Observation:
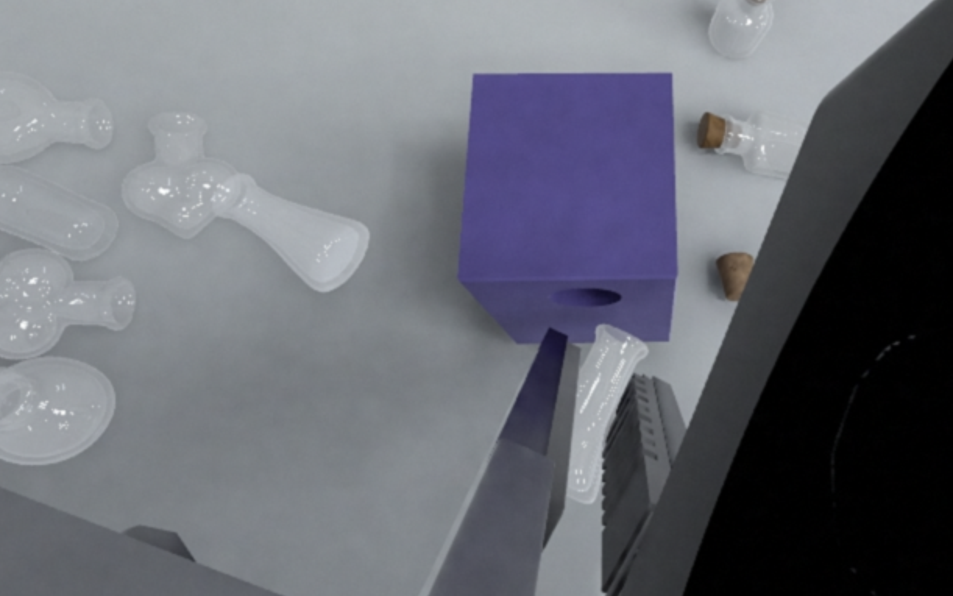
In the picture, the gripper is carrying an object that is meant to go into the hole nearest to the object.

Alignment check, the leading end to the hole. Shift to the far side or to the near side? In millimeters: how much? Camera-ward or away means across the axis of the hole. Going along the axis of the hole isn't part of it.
9.9 mm to the near side
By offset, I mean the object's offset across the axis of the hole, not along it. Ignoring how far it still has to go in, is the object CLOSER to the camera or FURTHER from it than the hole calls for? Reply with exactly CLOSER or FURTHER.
FURTHER
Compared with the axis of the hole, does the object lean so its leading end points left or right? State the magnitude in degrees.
26° right
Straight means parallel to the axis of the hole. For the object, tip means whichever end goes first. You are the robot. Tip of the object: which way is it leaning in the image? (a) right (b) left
a
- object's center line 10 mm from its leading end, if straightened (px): (624, 393)
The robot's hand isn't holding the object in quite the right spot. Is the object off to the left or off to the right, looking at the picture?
It's off to the right.
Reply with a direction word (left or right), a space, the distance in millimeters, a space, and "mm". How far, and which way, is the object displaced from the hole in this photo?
right 6.7 mm
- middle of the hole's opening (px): (585, 297)
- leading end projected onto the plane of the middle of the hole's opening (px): (623, 311)
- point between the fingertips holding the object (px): (594, 388)
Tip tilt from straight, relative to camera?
3° away from the camera.
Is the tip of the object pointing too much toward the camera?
No
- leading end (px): (624, 336)
